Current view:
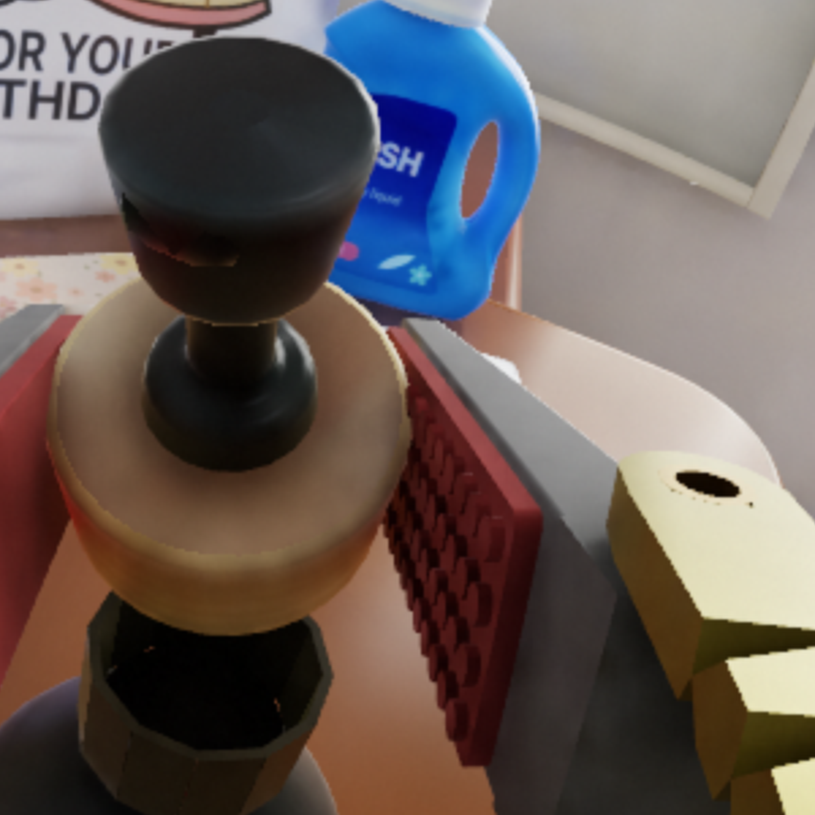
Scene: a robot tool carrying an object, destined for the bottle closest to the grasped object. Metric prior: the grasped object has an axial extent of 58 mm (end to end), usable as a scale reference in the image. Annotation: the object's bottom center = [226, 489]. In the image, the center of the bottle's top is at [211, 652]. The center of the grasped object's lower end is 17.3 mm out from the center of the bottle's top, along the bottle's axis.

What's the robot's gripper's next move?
Swing the object's top 5 degrees to the right and 23 degrees further from the camera, pivoting on its bottom. Shift the object 3.9 mm to the right and 11.0 mm nearer to the camera. Then push it straight on.
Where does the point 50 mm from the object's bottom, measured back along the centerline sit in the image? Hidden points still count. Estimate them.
[236, 191]
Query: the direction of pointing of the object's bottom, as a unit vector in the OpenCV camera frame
[-0.05, 0.44, 0.90]
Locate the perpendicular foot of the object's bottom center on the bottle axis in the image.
[240, 562]
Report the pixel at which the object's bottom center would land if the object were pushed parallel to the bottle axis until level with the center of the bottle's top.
[200, 582]
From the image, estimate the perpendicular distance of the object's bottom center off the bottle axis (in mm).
11.6 mm
